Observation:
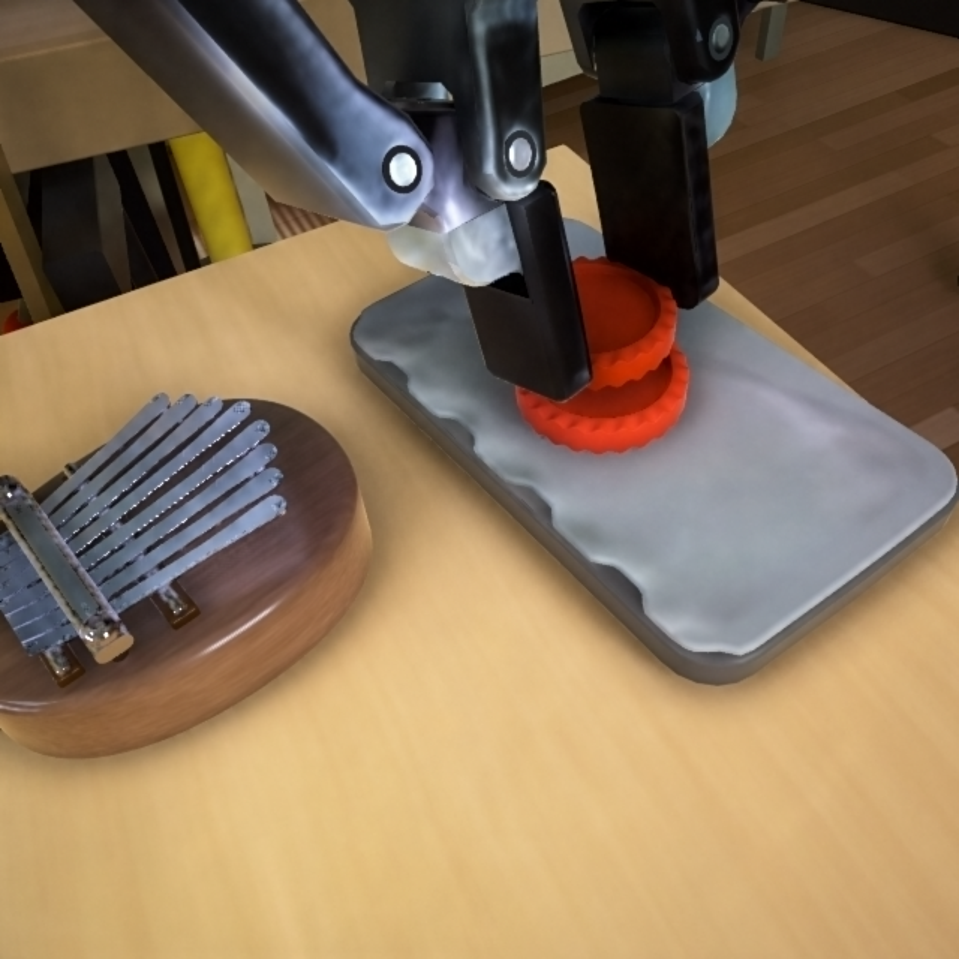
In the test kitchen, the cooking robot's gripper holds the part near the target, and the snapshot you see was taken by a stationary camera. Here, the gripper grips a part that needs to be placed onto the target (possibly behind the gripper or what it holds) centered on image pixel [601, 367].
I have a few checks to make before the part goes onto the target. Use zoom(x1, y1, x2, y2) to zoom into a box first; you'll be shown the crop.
zoom(410, 190, 810, 590)
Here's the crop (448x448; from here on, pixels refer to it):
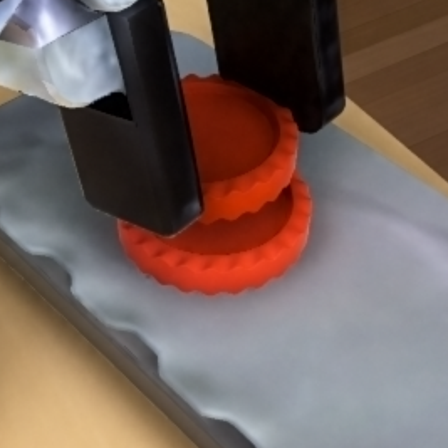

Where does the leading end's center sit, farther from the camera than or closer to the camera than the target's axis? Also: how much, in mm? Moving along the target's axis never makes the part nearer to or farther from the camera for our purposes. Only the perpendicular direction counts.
7 mm farther

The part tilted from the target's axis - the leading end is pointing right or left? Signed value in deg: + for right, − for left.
0.7

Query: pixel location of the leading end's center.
(198, 160)

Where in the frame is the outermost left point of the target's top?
(116, 196)

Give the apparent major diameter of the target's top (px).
194

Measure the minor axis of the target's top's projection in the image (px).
132

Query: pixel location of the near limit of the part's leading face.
(195, 225)

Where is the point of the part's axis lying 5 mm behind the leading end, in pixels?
(198, 136)
